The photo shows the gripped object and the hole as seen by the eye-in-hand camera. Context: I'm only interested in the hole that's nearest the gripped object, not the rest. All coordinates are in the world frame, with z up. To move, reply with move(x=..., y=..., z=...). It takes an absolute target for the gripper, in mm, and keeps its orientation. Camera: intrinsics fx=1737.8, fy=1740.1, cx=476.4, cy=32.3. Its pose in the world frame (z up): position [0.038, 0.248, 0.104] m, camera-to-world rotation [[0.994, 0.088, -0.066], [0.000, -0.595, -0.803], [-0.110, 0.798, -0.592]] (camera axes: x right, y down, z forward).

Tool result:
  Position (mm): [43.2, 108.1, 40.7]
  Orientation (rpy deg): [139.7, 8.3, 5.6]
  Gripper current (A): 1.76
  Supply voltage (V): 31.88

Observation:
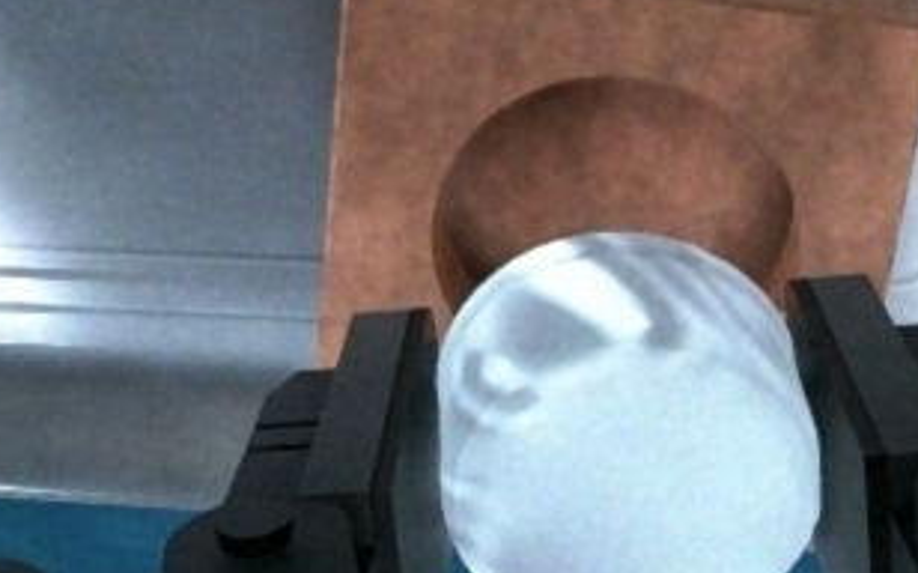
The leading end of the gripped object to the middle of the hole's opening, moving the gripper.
move(x=42.3, y=100.3, z=22.1)
